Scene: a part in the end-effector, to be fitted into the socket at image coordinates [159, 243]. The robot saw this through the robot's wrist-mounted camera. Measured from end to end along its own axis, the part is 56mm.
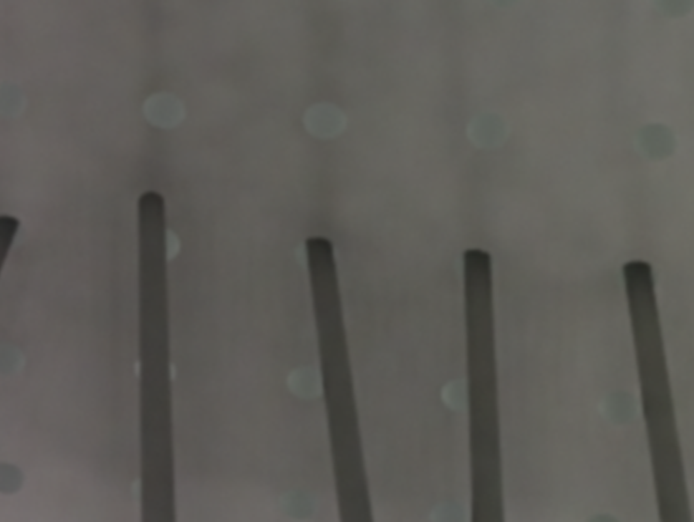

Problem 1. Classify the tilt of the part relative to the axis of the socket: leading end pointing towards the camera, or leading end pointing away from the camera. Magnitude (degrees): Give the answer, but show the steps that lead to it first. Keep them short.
If it were straight, the part would be seen about 33° from end-on
It's seen about 28° from end-on
Its rear end leans 33 - 28 = 5° towards the camera, so its leading end points away from the camera
Answer: 5 deg away
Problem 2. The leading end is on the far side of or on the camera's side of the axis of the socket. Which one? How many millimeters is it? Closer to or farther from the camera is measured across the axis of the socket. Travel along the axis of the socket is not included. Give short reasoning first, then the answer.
Leading end at [151, 199], socket at [159, 243]
Gap along the axis ≈ 0.8 mm
Pushed straight in, it lands at [152, 192]
Its miss has a component of 49.0 px towards the camera
Scale that way ≈ 13.41 px/mm
Offset = 49.0 / 13.41 = 3.7 mm
Answer: 3.7 mm to the camera's side
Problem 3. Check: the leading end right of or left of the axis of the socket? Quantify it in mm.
1.1 mm left
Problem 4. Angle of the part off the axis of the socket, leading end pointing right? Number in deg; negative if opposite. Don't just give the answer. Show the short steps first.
Leading end at [151, 199]
30 mm back along its center line: [157, 480]
If it were straight, that would be at [86, 517]
The difference has a component of 62.1 px right
At about 20.02 px/mm, that's 62.1 / 20.02 = 3.1 mm
Its rear end leans asin(3.1 / 30) = 6° that way, so its leading end points left
Answer: -6
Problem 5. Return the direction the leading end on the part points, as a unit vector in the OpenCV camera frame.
[0.02, -0.32, 0.95]
